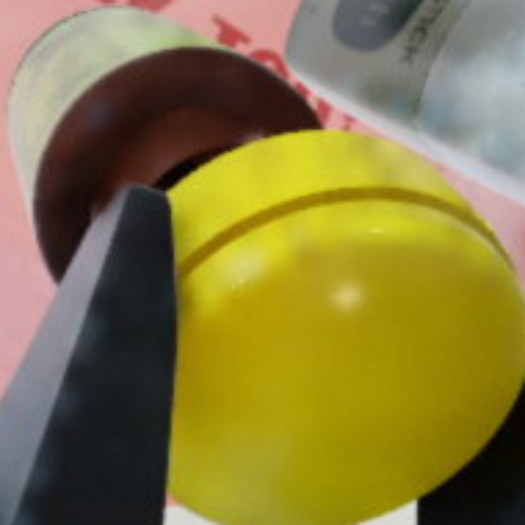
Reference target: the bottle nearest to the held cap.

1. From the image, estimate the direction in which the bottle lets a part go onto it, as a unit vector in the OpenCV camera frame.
[-0.21, -0.18, 0.96]
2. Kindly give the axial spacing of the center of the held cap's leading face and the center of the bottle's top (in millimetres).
26.3 mm
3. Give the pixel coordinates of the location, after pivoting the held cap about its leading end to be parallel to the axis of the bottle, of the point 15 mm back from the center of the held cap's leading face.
(348, 356)
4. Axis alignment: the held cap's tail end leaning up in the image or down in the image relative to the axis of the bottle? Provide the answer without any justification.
Down
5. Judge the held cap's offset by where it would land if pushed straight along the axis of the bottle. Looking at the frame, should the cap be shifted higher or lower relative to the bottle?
Lower
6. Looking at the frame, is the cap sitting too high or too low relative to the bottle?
Too high
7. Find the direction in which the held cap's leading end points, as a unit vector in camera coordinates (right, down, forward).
[-0.19, -0.46, 0.87]
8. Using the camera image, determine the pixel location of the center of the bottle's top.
(236, 258)
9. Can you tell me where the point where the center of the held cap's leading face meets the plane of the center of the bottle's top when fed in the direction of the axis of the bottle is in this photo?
(225, 219)
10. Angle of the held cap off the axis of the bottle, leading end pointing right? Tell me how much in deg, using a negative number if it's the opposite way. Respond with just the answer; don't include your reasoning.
1
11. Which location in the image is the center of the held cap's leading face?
(292, 294)
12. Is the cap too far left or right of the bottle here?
left
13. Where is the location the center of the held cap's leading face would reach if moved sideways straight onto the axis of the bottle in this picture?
(304, 341)
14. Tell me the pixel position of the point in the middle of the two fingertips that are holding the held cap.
(292, 255)
